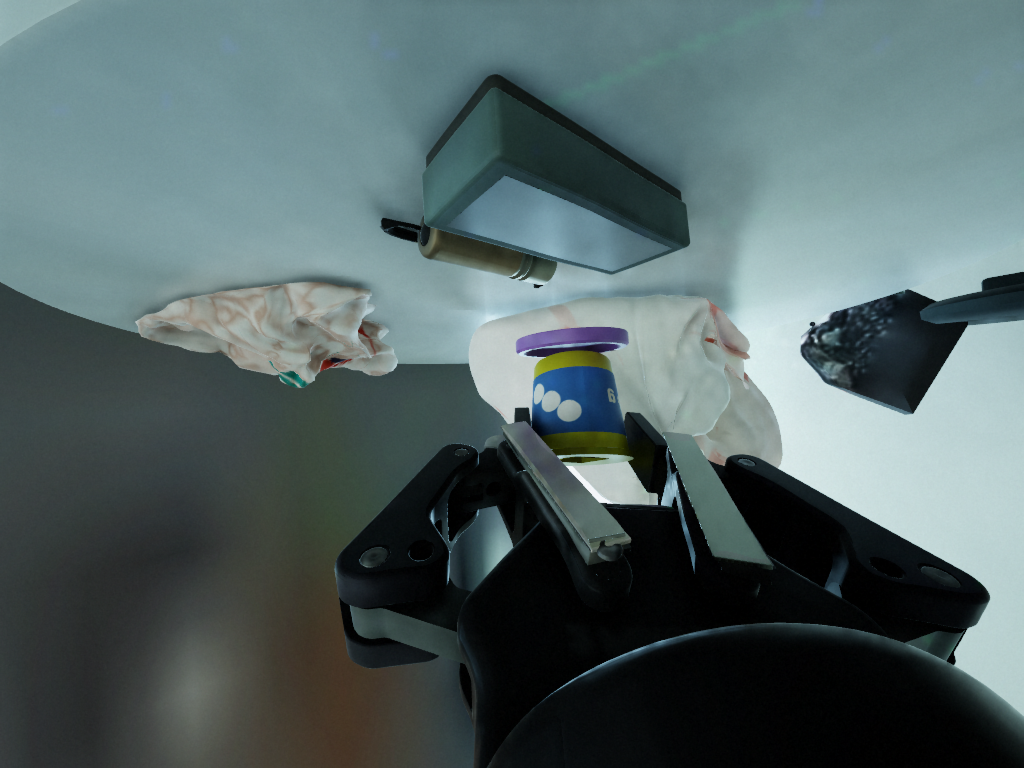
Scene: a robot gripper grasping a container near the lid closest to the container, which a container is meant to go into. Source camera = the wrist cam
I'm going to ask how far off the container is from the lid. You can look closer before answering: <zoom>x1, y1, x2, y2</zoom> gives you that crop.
<zoom>480, 320, 660, 500</zoom>
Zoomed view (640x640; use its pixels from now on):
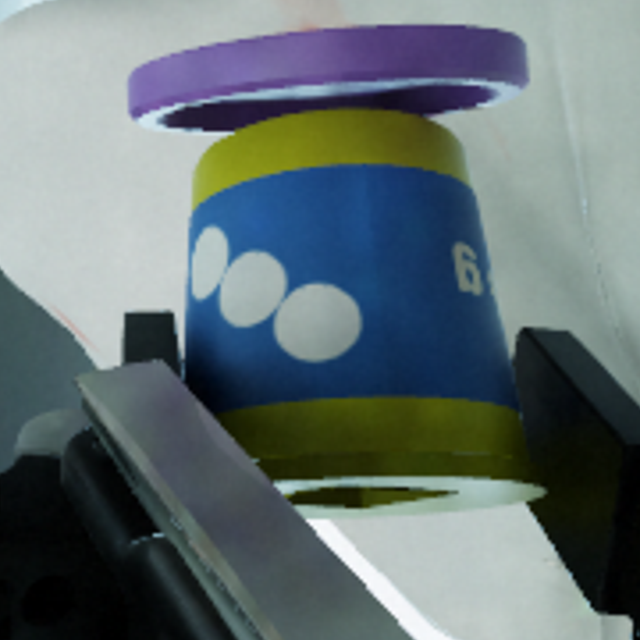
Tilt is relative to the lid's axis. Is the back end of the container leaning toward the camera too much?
Yes
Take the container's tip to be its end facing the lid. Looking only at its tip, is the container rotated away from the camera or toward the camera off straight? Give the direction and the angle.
Away from the camera, 18°
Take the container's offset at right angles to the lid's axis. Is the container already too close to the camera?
No
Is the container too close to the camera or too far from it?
Too far
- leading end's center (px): (326, 162)
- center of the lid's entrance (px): (322, 109)
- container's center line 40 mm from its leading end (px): (346, 445)
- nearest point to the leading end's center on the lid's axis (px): (325, 155)
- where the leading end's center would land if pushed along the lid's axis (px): (323, 120)
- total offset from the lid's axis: 12.7 mm
